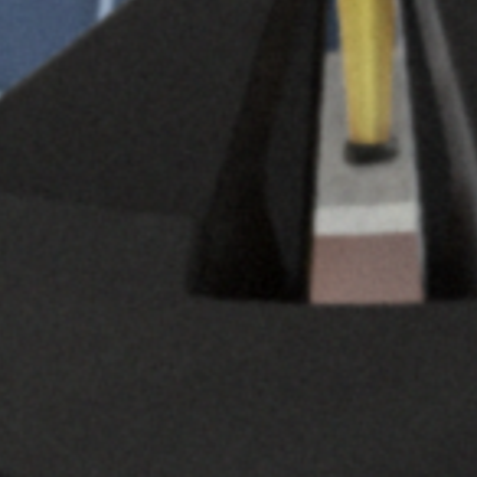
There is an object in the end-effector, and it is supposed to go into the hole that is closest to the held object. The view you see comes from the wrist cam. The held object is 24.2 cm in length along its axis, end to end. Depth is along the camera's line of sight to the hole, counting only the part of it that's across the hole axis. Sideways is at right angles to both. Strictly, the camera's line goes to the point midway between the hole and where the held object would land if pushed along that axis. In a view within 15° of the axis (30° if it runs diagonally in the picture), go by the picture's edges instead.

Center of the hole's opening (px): (371, 148)
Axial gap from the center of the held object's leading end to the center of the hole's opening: 14 mm
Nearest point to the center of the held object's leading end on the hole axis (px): (360, 125)
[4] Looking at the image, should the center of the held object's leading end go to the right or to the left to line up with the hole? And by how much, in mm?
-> Left, 1 mm
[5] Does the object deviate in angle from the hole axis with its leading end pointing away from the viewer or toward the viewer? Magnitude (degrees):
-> Away, 15°
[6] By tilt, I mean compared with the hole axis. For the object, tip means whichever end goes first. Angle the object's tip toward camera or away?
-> toward
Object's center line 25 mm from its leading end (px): (368, 103)
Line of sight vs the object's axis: 18°
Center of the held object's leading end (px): (369, 135)
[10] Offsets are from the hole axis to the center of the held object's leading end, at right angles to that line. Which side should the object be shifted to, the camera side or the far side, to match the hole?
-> The far side, 4 mm.
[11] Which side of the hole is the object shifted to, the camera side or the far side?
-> The camera side, 4 mm.
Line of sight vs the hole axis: 31°
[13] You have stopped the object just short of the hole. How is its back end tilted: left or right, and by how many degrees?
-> Right, 7°
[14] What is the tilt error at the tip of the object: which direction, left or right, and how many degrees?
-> Left, 7°
